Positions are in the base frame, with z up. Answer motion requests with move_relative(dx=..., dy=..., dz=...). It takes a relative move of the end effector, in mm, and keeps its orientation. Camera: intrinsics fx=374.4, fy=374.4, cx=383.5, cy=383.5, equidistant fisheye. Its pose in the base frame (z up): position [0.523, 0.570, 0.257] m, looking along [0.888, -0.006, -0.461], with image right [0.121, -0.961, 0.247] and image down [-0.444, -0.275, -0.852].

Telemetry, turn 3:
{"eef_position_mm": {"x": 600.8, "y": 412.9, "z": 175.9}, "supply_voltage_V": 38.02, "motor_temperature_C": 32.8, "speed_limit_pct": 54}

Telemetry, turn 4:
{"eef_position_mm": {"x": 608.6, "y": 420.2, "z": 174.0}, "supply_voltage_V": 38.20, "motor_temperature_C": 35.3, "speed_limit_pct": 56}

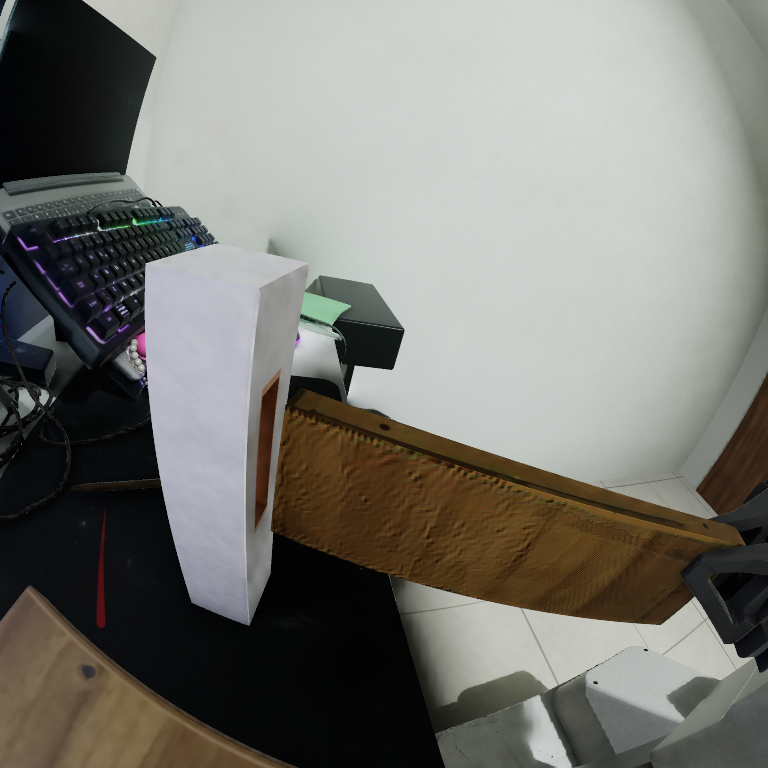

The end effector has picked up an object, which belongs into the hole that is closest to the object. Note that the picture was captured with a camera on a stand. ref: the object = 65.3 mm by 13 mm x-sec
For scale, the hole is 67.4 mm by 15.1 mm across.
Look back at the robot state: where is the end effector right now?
{"x": 608.6, "y": 420.2, "z": 174.0}

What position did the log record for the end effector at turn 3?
{"x": 600.8, "y": 412.9, "z": 175.9}
